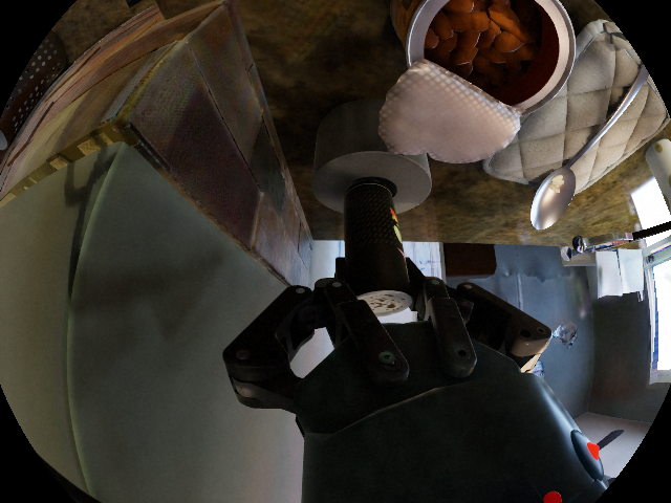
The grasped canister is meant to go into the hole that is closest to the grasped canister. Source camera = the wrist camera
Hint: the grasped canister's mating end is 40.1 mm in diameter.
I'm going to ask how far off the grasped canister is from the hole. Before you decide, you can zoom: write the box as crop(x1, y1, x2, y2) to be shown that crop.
crop(270, 130, 480, 340)
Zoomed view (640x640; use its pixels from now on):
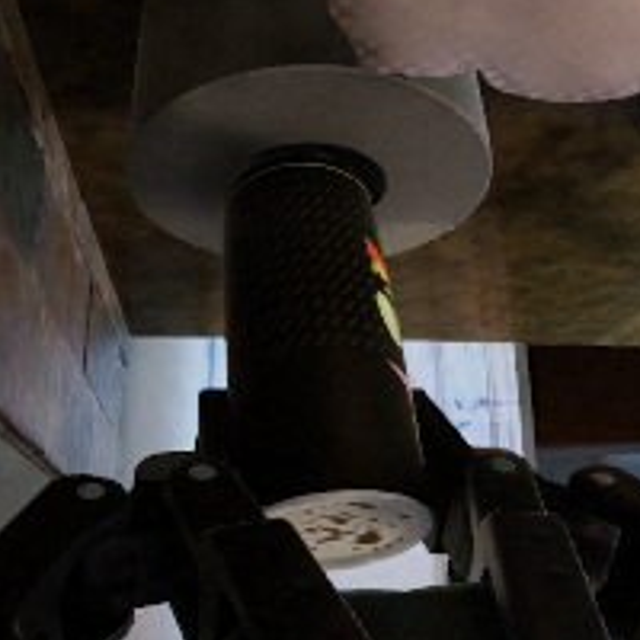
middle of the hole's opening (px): [309, 187]
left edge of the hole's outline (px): [231, 188]
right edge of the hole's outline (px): [387, 186]
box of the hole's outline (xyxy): [231, 142, 387, 224]
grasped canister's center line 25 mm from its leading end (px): [306, 279]
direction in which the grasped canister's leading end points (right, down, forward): [-0.02, -0.82, 0.57]
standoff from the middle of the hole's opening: 6.6 mm
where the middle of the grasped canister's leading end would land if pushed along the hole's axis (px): [295, 187]
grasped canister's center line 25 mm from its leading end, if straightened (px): [297, 295]
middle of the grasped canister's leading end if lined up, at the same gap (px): [310, 208]
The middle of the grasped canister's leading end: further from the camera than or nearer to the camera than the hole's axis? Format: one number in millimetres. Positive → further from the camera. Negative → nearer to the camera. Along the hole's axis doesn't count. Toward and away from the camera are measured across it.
+0.3
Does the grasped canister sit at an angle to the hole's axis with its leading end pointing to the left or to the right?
left
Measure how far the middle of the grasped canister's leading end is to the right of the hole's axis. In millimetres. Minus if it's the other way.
-3.7
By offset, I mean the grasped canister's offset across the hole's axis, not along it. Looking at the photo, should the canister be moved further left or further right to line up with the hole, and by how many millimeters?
Further right, 3.7 mm
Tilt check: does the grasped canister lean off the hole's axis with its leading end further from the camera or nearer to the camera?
further
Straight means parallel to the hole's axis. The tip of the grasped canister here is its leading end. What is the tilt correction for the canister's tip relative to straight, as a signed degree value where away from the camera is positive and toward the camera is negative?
-16°
